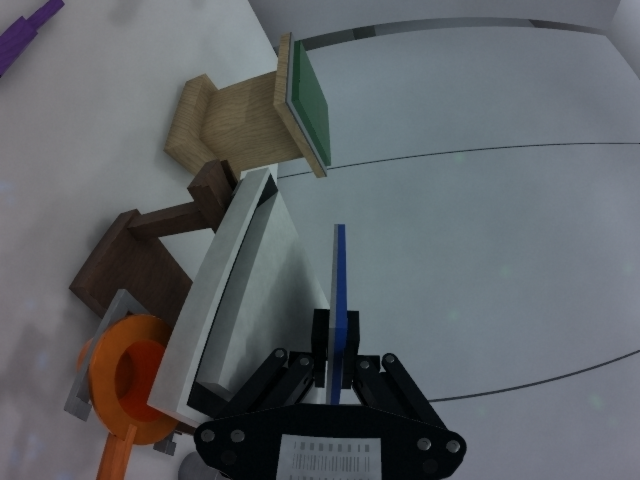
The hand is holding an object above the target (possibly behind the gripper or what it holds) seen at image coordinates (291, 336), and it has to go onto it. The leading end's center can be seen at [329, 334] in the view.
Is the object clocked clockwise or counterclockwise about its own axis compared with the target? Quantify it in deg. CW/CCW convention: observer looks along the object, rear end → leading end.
16.3 degrees clockwise
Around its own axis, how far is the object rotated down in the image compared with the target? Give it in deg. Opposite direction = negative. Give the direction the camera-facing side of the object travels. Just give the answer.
-16.3
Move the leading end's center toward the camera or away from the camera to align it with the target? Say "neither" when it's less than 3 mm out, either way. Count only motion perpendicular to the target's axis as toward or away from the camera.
toward
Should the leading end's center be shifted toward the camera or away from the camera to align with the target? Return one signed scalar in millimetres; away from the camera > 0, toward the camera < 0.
-12.4
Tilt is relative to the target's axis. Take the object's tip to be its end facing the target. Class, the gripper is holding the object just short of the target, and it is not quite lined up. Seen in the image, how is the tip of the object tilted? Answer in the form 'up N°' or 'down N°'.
up 5.2°
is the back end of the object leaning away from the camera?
yes
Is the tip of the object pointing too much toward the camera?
Yes
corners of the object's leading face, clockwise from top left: [334, 223], [329, 337], [323, 440], [328, 327]
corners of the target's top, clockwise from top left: [269, 165], [330, 307], [313, 464], [176, 413]
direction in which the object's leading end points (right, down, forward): [-1.00, -0.04, 0.05]
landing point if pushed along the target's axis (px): [298, 335]
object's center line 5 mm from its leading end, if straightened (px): [337, 334]
